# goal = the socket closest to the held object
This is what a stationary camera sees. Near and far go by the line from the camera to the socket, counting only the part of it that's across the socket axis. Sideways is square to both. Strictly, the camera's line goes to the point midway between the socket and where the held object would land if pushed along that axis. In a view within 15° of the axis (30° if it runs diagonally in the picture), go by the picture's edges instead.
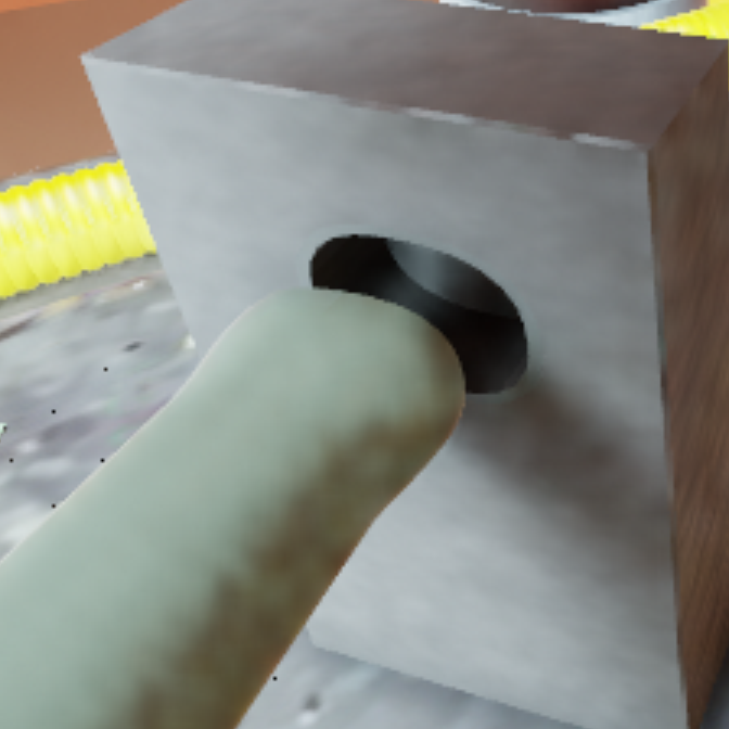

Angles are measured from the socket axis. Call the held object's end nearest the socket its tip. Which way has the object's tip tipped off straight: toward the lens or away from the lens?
Away from the lens, by 6.9°.
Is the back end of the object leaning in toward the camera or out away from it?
toward
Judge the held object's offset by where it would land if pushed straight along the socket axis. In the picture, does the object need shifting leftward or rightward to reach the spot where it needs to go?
It needs shifting rightward.
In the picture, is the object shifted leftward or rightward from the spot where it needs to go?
It's shifted leftward.
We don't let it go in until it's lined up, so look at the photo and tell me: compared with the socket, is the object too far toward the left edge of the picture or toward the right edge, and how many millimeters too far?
Toward the left edge, 1.5 mm
